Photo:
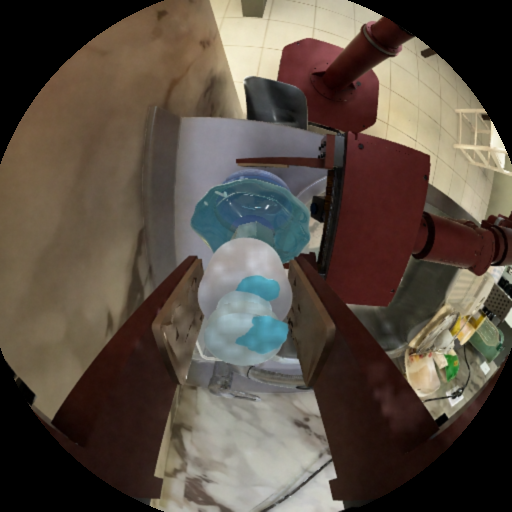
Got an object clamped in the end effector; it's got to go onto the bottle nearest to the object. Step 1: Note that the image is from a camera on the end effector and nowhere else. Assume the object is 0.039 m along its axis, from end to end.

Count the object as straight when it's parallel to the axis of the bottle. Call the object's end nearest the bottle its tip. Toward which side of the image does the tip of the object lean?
Left
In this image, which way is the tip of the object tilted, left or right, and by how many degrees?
Left, 2 degrees
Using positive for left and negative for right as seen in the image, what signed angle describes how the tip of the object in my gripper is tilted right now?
2°
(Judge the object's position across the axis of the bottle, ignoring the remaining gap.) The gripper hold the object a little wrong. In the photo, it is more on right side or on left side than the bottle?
Left side
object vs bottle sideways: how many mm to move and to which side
2.4 mm, right
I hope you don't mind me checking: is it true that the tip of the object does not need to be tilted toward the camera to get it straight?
No
